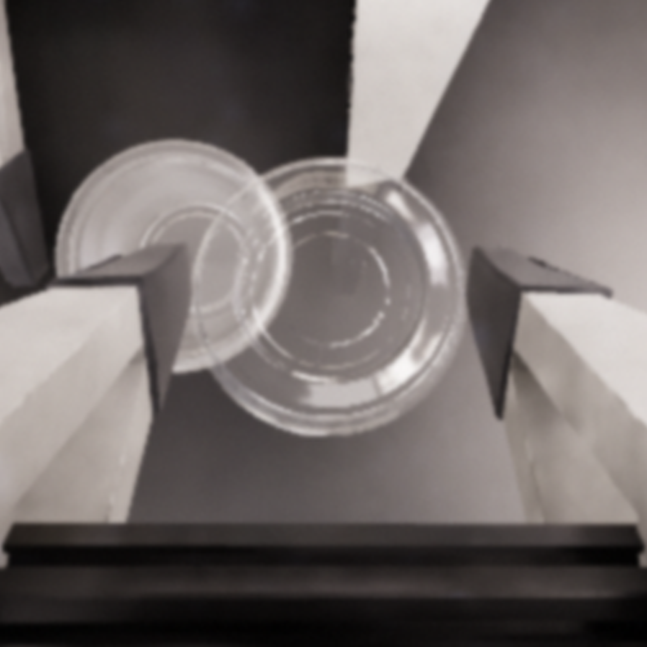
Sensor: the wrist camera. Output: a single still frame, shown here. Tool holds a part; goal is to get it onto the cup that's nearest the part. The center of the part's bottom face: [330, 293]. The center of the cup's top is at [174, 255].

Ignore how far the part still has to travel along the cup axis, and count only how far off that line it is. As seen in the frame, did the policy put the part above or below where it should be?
Below
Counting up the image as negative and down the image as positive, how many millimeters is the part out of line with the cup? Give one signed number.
+7.1 mm
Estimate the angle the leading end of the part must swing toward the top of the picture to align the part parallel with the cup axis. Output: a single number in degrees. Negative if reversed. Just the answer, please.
+10
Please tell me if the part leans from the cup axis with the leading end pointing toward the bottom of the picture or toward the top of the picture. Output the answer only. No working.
down
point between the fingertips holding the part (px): [330, 294]
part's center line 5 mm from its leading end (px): [330, 287]
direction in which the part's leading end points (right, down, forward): [-0.07, 0.23, 0.97]
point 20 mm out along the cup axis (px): [155, 250]
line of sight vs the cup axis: 9°
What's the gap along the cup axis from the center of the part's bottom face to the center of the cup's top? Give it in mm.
Unclear from nearly end-on: roughly 2 to 22 mm. A look from the side would help.
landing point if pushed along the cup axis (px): [329, 293]
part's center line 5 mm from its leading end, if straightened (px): [330, 293]
